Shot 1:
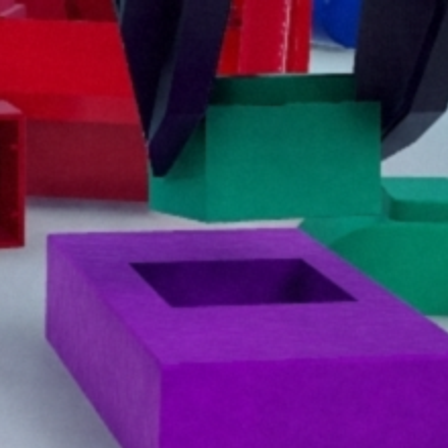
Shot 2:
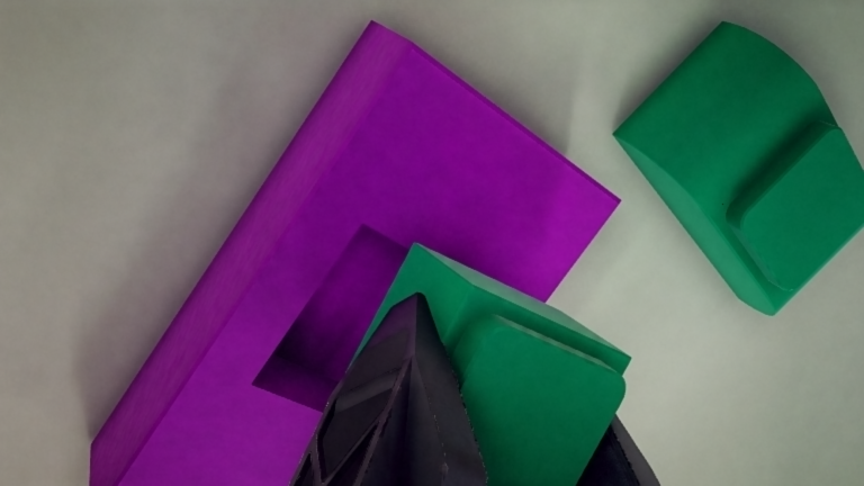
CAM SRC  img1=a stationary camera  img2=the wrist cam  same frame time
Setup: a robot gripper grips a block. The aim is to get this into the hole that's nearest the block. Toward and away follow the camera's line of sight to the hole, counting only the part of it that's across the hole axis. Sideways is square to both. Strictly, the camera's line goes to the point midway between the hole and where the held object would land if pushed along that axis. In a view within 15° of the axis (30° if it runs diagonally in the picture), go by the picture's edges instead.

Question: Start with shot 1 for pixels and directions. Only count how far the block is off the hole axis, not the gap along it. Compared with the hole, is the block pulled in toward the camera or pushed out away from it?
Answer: Pushed out
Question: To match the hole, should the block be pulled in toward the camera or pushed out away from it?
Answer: Pulled in
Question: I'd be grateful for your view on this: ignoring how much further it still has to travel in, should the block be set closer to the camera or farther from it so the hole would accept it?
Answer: closer
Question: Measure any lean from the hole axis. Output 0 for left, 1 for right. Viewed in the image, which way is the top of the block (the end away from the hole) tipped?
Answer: 0
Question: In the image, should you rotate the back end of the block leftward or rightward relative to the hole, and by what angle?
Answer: Rightward, 3°
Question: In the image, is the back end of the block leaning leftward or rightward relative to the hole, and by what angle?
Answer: Leftward, 3°
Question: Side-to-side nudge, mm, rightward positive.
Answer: -3.3 mm
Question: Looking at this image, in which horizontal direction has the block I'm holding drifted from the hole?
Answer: To the right.
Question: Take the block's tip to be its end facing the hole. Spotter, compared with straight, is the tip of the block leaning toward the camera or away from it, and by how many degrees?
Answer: Toward the camera, 7°
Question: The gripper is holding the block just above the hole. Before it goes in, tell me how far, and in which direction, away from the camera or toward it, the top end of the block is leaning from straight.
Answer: 7 degrees, away from the camera
